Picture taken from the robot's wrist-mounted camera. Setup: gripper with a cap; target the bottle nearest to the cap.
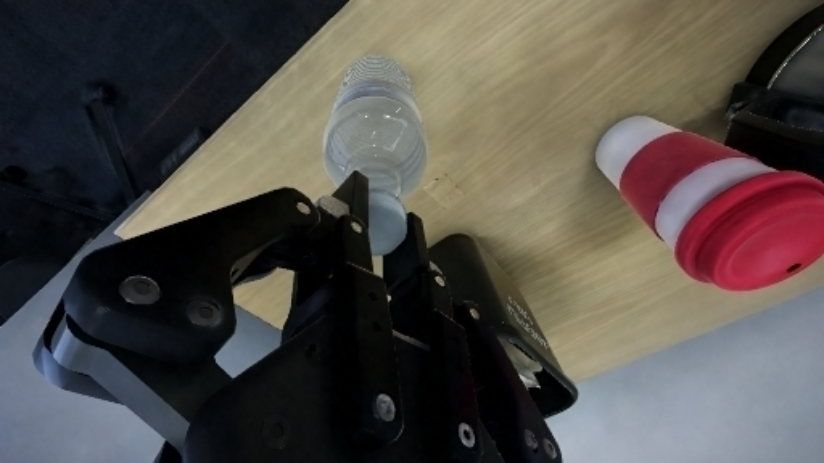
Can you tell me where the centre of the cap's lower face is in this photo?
[374, 217]
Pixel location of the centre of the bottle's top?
[375, 187]
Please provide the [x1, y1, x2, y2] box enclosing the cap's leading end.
[341, 188, 406, 243]
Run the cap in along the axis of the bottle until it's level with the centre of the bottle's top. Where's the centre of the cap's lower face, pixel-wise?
[375, 188]
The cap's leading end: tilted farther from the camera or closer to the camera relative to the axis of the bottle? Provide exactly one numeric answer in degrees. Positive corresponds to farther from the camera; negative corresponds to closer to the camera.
2
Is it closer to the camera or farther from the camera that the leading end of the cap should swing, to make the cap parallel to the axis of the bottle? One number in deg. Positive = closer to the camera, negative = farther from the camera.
2
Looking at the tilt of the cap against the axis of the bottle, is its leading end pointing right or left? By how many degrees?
Left, 3 degrees
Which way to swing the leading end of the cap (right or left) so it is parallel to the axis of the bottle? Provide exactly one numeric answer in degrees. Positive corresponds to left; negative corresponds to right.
-3
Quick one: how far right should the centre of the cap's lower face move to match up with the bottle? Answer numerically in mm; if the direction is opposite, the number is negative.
-0.1
